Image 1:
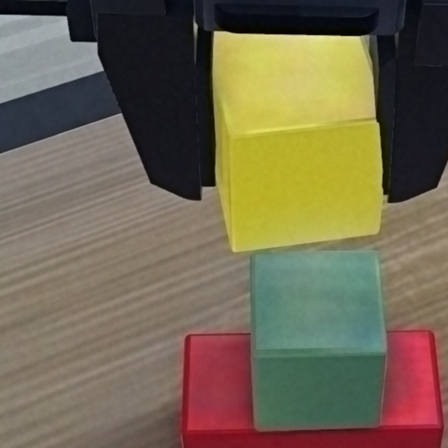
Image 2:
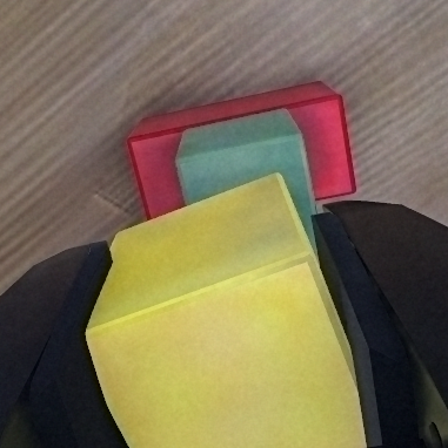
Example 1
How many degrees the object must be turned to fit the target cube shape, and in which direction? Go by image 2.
9° clockwise
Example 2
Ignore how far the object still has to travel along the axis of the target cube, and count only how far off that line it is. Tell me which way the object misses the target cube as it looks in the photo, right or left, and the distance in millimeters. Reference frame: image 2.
Left, 5 millimeters
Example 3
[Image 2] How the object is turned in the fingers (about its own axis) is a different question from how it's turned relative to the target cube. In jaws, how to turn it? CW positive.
+10°
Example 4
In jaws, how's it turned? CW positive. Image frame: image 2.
-10°
